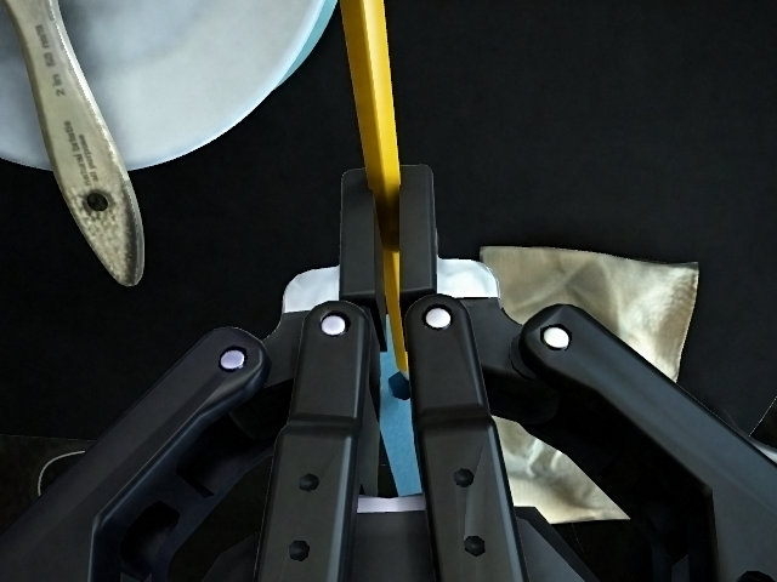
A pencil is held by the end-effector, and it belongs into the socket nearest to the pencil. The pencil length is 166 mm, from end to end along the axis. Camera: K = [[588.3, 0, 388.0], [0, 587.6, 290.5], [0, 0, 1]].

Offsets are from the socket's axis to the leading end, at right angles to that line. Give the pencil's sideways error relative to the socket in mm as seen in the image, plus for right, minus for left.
+2.1 mm
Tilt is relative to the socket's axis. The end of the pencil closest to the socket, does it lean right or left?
It leans left.
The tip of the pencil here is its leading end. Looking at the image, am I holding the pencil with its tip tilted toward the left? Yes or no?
Yes
